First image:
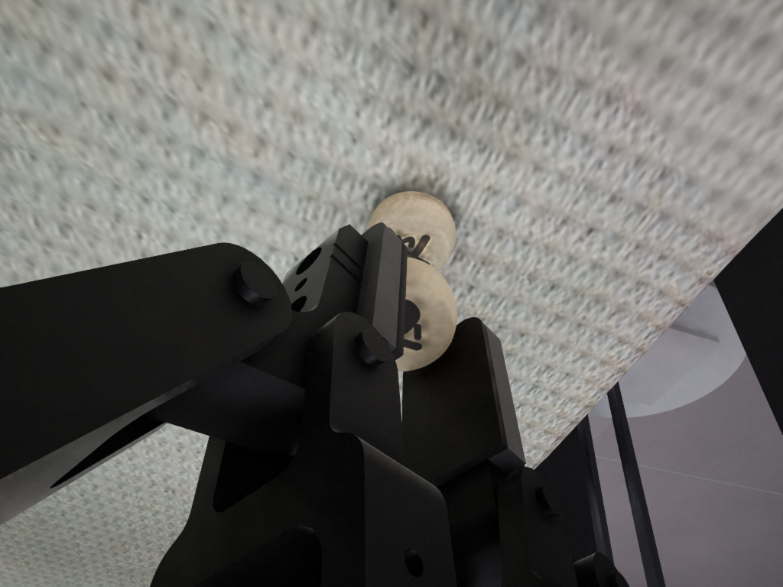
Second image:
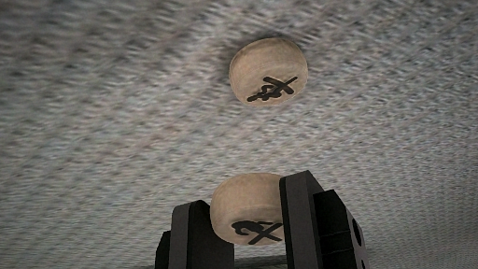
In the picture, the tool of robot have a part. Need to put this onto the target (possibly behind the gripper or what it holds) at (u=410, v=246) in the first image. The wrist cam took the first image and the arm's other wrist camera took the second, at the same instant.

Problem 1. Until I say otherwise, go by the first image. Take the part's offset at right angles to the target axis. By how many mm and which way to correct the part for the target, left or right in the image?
1.3 mm right

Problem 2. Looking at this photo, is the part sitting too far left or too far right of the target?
It's sitting too far left.

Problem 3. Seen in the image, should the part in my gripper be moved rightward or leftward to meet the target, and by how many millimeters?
Rightward, 1.3 mm

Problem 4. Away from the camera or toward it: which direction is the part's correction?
Away from the camera.

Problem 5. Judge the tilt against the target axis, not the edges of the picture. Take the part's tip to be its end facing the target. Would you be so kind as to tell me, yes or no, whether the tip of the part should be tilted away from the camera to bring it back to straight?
No

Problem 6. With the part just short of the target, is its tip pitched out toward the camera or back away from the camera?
Back away from the camera

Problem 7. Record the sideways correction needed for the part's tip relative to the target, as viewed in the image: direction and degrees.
Right, 2.7°

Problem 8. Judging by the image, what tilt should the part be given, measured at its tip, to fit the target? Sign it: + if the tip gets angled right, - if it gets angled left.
2.7°

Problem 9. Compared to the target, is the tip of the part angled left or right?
Left.
